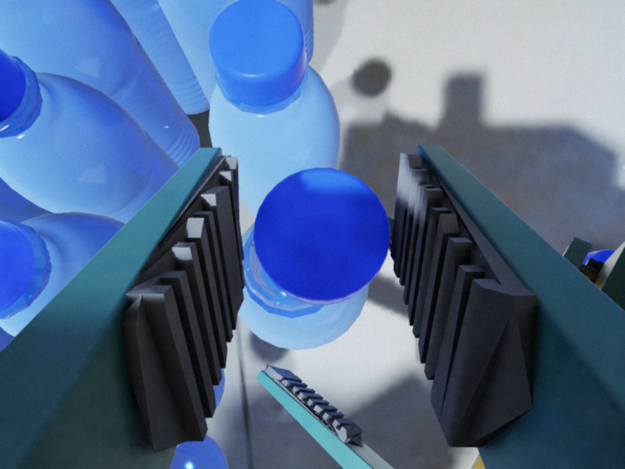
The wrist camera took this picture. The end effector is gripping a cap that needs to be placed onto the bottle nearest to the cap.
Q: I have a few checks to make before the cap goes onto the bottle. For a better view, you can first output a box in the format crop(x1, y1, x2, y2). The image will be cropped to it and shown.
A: crop(170, 110, 470, 410)
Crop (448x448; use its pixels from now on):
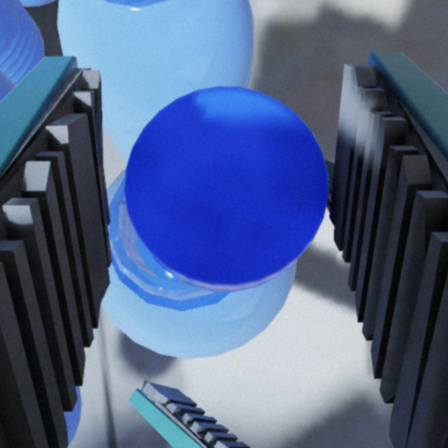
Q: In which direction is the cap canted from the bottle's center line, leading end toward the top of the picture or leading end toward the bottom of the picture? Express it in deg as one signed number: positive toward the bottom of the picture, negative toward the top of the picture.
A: 0.8
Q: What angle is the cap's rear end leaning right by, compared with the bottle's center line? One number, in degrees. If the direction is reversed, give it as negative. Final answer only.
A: -0.3
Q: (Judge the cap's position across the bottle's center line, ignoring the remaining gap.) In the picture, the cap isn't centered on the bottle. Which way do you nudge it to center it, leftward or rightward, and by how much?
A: Leftward, 8.2 mm
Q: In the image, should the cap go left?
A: Yes
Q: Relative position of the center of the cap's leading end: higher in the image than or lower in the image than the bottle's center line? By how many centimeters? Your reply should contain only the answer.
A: Higher, 0.20 cm
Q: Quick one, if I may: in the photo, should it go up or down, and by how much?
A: Down, 2.0 mm
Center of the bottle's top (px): (177, 219)
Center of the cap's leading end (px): (225, 198)
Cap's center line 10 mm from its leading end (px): (226, 185)
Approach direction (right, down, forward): [0.01, 0.19, 0.98]
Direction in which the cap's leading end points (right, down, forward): [0.01, 0.21, 0.98]
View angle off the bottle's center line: 8.8°
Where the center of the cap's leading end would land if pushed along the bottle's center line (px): (224, 208)
